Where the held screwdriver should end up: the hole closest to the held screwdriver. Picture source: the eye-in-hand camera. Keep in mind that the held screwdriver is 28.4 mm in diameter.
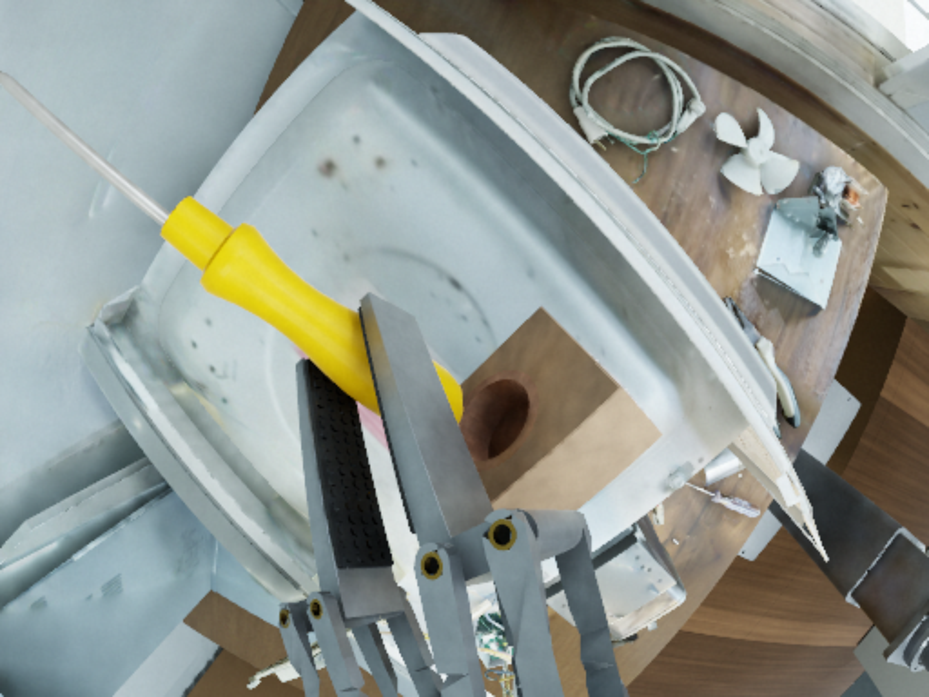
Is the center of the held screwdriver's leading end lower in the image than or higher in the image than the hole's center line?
Lower
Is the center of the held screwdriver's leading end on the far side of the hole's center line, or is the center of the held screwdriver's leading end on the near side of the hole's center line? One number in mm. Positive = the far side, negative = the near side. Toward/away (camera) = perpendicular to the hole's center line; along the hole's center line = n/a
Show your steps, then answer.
Leading end at (449, 417), hole at (491, 418)
Gap along the axis ≈ 4.2 mm
Pushed straight in, it lands at (457, 422)
Its miss has a component of 26.6 px to the far side
Scale that way ≈ 1.63 px/mm
Offset = 26.6 / 1.63 = 16.3 mm
Final answer: +16.3
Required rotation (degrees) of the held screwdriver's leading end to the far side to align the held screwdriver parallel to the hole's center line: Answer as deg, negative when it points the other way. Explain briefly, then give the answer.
If it were straight, the held screwdriver would be seen about 54° from end-on
It's seen about 56° from end-on
Its rear end leans 56 - 54 = 2° to the far side, so its leading end points to the near side
Final answer: +2
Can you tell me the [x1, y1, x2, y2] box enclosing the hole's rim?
[458, 379, 529, 460]
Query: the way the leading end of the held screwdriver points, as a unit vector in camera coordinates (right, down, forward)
[0.68, 0.54, 0.50]
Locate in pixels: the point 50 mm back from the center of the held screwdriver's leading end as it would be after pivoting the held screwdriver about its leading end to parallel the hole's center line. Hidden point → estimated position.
(347, 349)
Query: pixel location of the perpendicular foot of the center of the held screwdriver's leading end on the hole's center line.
(484, 413)
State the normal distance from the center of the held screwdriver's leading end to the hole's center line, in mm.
18.4 mm
